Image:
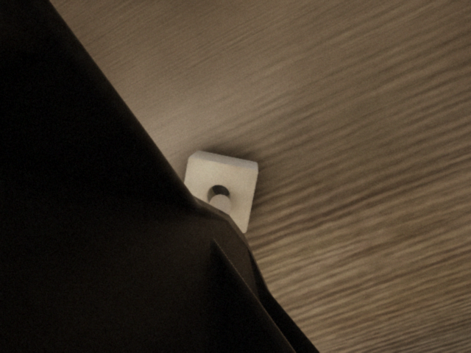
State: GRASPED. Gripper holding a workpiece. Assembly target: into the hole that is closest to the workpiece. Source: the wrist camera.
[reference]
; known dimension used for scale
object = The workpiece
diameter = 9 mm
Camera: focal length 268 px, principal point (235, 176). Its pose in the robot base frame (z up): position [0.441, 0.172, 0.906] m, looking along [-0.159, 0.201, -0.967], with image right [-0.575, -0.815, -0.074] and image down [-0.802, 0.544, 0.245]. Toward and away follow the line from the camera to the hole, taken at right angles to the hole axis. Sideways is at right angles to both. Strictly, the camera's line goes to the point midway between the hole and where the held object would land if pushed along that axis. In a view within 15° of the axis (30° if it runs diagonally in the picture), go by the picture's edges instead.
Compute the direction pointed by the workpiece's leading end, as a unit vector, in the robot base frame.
[0.02, 0.01, -1.00]
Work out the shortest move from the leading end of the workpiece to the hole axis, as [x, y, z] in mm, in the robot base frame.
[2.9, -0.7, 0.0]
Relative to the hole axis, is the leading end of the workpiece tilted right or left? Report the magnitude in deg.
Left, 1°
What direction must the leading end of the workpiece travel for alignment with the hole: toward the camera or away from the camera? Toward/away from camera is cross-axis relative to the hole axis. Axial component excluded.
Toward
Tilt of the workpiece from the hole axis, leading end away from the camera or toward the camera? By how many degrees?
0°
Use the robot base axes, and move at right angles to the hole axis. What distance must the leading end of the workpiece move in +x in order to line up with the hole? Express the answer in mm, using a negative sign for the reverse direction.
2.9
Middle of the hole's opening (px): (218, 196)
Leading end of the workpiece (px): (220, 204)
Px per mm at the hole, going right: 2.4
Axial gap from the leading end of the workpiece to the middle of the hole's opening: 2.2 mm
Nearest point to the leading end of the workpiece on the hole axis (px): (217, 198)
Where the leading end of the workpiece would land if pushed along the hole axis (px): (221, 202)
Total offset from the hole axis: 3.0 mm
